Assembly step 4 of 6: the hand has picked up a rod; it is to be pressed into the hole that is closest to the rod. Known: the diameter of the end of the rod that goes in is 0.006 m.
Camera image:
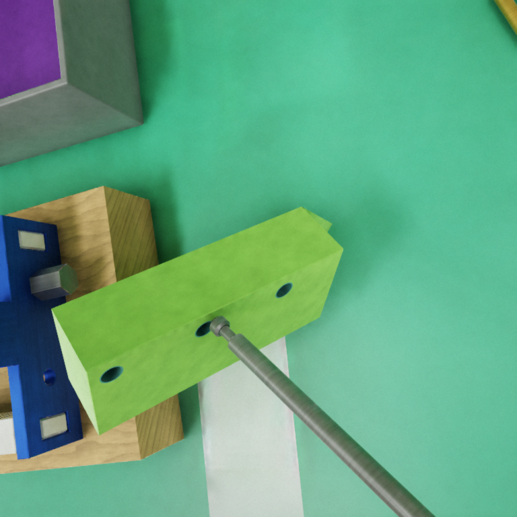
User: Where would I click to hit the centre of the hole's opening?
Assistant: (204, 329)

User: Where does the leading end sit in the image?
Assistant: (215, 322)

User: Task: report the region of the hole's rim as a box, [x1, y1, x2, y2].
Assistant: [196, 321, 213, 336]

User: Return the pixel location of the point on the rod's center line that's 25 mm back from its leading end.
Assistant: (267, 372)

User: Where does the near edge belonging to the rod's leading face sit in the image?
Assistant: (212, 317)

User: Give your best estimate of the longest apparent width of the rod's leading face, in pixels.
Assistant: 19

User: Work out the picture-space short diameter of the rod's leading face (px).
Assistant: 11

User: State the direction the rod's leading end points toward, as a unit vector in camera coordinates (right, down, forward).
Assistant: [-0.64, -0.51, 0.58]

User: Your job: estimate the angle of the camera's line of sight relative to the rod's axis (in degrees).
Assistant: 55.9

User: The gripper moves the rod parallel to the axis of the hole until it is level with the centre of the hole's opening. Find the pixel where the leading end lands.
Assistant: (212, 317)

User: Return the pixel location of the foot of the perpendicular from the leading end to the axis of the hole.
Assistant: (208, 333)

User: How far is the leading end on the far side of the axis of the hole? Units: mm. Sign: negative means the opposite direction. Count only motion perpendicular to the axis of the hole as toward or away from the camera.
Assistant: -3.1

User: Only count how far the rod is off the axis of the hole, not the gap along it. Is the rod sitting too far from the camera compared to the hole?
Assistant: No

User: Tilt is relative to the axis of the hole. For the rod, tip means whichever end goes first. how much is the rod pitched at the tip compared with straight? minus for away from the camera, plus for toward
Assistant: -7.2°

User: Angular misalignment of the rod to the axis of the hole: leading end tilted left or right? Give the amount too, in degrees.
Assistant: 7.4° left

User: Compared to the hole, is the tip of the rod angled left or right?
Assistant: Left.
